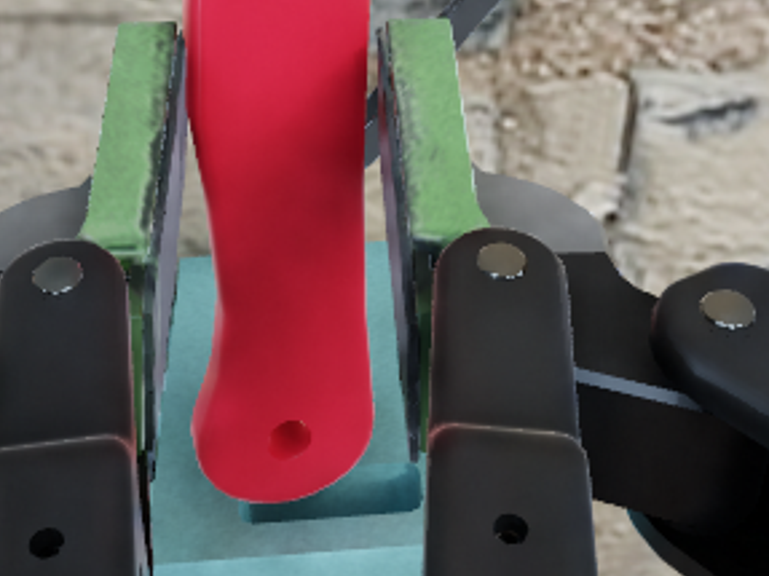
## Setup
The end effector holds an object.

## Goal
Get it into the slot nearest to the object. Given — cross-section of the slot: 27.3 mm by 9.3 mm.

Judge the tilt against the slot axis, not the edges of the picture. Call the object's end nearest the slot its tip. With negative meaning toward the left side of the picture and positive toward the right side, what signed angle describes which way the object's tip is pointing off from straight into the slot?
-5°
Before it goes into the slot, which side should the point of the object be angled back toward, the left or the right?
It should be angled back toward the right.
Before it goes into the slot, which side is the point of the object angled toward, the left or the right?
It's angled toward the left.
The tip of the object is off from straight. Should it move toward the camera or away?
toward
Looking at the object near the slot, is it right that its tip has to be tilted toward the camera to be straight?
Yes
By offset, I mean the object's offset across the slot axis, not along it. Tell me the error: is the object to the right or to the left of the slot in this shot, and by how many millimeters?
To the left, 7 millimeters
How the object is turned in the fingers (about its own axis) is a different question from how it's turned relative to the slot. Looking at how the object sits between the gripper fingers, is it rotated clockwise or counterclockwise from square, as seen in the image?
Counterclockwise
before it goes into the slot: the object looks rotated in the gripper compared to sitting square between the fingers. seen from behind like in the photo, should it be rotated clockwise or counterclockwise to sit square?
clockwise
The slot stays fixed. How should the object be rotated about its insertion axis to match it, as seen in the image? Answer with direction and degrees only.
clockwise 13 degrees
